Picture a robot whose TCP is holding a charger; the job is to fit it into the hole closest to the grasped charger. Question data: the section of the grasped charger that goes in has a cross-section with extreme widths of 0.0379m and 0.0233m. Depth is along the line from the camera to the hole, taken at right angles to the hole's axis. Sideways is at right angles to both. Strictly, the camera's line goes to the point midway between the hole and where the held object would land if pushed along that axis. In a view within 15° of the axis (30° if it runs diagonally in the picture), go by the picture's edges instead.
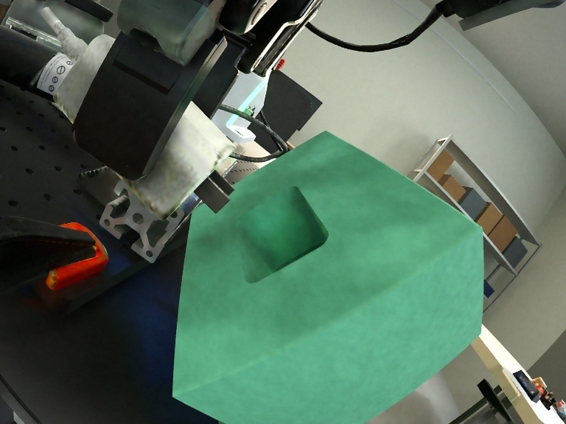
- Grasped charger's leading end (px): [226, 200]
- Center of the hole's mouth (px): [274, 227]
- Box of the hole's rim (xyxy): [235, 183, 333, 288]
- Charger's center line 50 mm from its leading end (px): [116, 86]
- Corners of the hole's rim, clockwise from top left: [235, 219], [295, 183], [333, 239], [245, 288]
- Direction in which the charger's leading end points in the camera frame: [0.67, 0.70, 0.26]
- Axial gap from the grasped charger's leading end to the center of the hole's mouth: 17.3 mm
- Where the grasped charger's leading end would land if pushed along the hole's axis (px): [255, 241]
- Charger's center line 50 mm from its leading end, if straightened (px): [129, 57]
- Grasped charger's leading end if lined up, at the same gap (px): [246, 185]

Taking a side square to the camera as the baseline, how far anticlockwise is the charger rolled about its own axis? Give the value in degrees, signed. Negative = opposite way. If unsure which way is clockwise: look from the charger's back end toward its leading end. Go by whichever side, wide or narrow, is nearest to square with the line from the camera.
-16

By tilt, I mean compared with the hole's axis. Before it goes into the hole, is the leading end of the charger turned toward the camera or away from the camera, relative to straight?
toward

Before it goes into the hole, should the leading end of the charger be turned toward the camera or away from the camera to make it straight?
away

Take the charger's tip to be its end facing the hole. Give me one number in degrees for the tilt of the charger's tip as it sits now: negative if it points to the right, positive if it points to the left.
-10°

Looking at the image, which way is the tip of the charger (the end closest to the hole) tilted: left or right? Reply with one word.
right

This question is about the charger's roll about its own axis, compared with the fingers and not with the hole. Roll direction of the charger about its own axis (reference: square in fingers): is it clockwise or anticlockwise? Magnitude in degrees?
0°

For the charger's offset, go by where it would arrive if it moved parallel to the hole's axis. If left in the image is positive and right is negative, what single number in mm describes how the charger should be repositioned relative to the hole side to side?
-7.6 mm
